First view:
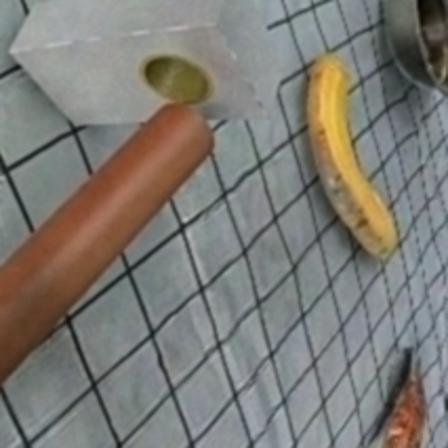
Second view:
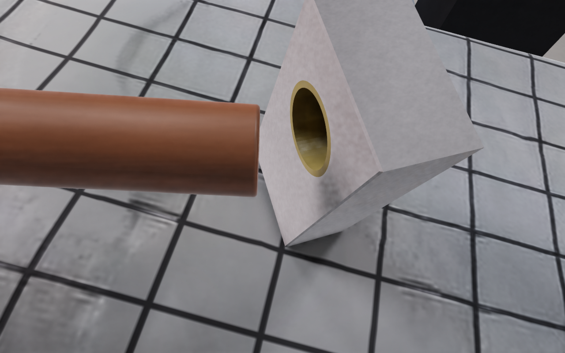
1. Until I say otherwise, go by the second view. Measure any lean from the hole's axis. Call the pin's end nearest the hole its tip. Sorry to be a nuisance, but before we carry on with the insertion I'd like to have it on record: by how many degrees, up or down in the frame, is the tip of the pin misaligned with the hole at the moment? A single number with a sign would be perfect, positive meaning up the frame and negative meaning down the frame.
-14°
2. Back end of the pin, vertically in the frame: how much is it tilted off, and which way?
14°, up
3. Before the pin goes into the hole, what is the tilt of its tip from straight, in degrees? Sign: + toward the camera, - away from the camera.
+15°
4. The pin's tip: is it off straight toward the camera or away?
Toward, by 15°.
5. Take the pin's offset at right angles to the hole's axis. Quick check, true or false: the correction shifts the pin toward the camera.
False
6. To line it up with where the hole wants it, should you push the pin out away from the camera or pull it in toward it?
Push out
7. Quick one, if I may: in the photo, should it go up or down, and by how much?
Up, 3.5 mm
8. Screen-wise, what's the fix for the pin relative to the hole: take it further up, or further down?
Take it further up on the screen.
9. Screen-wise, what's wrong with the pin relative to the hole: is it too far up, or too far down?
It's too far down on the screen.
